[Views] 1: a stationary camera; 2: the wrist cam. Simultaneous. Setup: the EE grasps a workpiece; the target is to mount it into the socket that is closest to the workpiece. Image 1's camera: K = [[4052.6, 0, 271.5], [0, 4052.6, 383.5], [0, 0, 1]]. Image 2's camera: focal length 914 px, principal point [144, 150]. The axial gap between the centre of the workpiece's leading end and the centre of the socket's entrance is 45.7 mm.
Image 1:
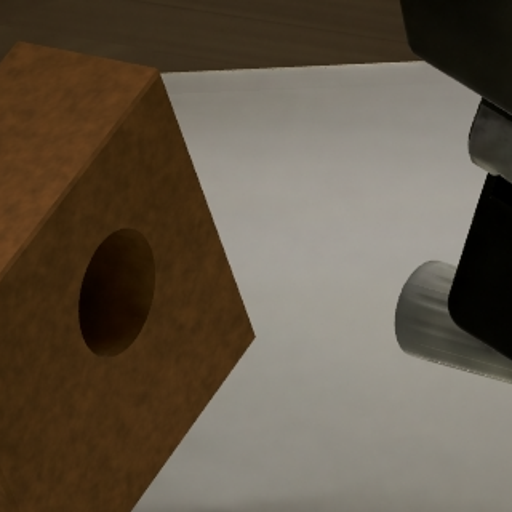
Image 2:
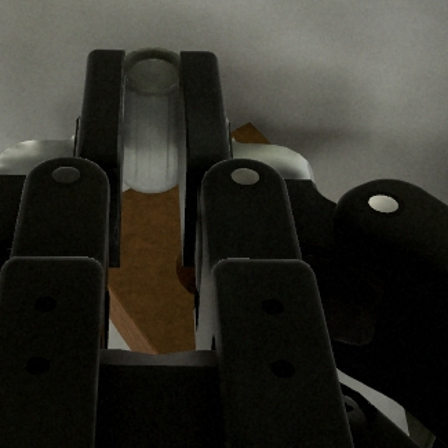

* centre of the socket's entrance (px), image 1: [117, 293]
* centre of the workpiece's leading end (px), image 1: [423, 308]
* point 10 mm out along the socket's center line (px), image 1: [173, 306]
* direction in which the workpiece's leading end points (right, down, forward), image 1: [-0.77, -0.24, 0.60]
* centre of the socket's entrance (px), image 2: [215, 265]
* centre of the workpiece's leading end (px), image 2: [151, 166]
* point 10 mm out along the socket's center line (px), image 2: [213, 242]
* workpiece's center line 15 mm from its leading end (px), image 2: [152, 117]
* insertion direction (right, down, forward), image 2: [0.11, 0.64, 0.76]
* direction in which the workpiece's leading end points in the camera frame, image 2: [-0.01, 0.65, 0.76]
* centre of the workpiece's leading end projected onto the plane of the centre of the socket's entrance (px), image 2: [170, 283]
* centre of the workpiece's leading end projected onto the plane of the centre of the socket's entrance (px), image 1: [162, 249]
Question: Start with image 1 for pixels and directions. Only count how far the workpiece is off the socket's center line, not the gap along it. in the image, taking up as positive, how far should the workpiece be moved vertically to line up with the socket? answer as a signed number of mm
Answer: -8 mm
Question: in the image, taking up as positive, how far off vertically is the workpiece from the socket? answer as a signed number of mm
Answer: +8 mm
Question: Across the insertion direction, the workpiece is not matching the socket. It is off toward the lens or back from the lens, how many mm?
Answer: Back from the lens, 9 mm.
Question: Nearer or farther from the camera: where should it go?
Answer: nearer
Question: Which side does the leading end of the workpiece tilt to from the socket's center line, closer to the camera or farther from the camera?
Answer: farther
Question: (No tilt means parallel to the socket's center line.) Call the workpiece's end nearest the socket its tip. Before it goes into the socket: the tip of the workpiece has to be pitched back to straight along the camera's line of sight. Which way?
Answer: Toward the lens
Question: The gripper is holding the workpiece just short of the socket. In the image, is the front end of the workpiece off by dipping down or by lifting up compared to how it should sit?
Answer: up
